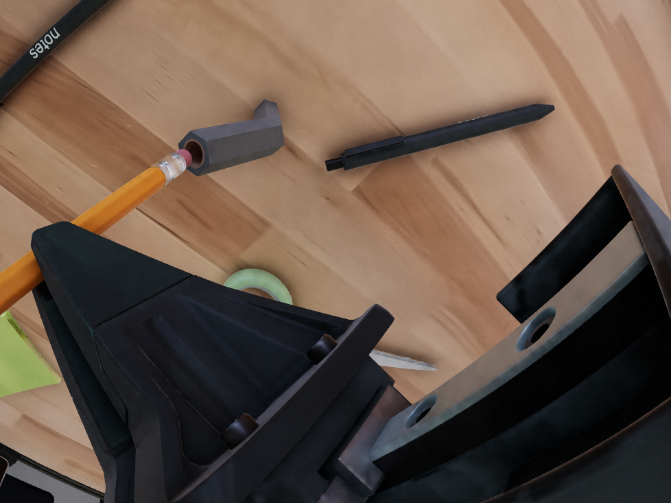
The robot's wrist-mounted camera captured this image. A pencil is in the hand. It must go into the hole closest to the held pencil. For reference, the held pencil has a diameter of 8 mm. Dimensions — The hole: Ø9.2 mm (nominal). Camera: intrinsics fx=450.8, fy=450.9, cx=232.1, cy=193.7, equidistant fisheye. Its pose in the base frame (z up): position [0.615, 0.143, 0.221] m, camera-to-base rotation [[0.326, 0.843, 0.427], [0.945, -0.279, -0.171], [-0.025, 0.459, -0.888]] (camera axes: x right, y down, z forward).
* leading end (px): x=184, y=157
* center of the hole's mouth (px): x=193, y=153
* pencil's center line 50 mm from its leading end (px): x=92, y=223
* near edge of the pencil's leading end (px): x=192, y=154
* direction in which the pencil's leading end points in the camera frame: [0.43, -0.43, 0.80]
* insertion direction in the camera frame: [0.63, -0.23, 0.74]
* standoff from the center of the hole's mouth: 4.7 mm
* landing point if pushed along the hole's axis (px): x=194, y=154
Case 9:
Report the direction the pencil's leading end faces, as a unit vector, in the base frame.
[0.12, 0.39, -0.91]
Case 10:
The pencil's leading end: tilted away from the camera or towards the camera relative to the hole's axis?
away
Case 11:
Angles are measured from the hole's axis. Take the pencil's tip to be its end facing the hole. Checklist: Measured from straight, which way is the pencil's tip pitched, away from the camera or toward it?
The tip is pitched 10° away from the camera.
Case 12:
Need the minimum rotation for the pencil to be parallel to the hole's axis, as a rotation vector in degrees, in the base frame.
[11, -12, -4]
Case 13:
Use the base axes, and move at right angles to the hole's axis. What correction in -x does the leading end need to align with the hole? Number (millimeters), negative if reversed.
0.3
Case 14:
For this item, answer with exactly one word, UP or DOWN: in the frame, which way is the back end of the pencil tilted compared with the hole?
DOWN
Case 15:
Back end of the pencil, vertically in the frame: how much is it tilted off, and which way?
13°, down
